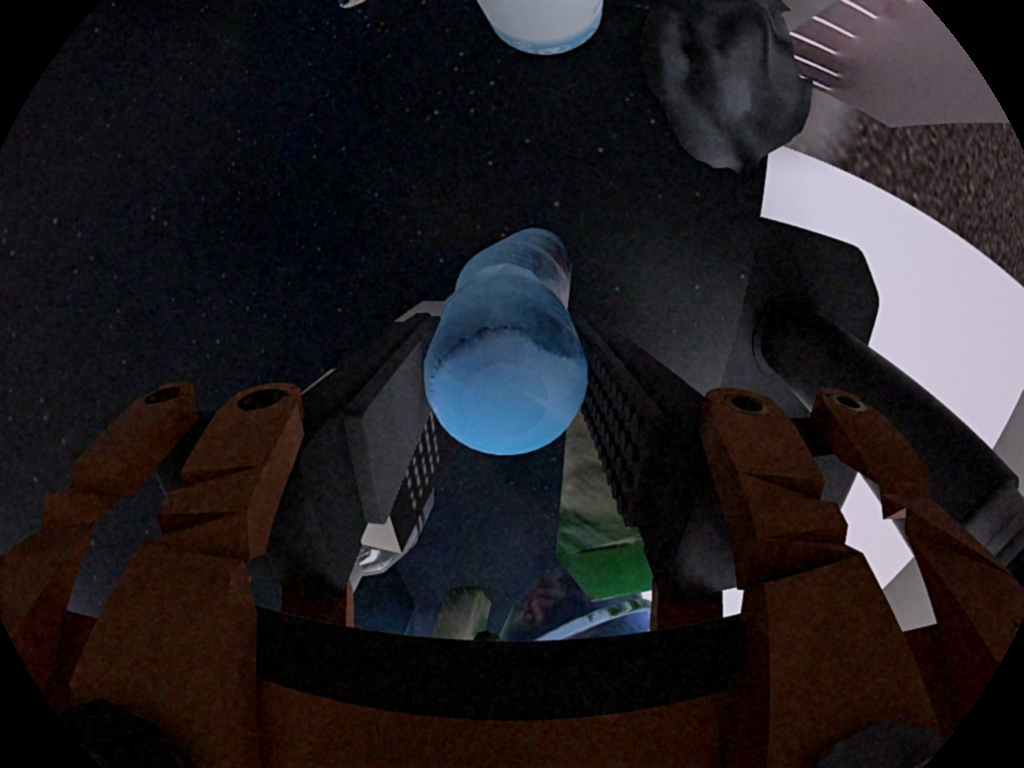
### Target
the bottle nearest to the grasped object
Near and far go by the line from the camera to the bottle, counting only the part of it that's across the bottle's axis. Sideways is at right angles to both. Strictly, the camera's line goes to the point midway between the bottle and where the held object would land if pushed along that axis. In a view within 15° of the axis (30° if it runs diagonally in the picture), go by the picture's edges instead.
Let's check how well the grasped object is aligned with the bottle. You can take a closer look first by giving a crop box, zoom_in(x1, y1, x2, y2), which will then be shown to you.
zoom_in(390, 210, 670, 490)
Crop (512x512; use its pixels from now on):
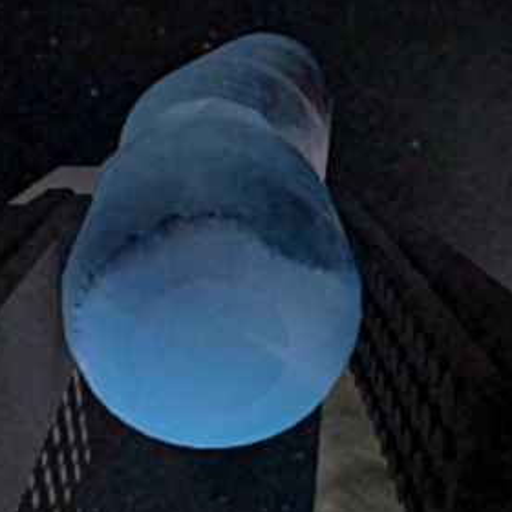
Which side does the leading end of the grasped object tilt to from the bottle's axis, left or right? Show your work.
Leading end at [212, 239]
30 mm back along its center line: [210, 340]
If it were straight, that would be at [167, 328]
The difference has a component of 43.0 px right
At about 8.46 px/mm, that's 43.0 / 8.46 = 5.1 mm
Its rear end leans asin(5.1 / 30) = 10° that way, so its leading end points left
Answer: left
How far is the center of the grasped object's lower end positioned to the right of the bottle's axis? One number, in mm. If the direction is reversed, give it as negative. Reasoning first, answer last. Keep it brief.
Leading end at [212, 239], bottle at [181, 224]
Gap along the axis ≈ 5.8 mm
Pushed straight on, it lands at [219, 227]
Its miss has a component of 34.2 px right
Scale that way ≈ 6.1 px/mm
Offset = 34.2 / 6.1 = 5.6 mm
Answer: 5.6
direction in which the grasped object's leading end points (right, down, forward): [-0.01, -0.49, 0.87]
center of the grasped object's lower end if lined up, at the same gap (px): [173, 236]
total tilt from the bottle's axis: 10°
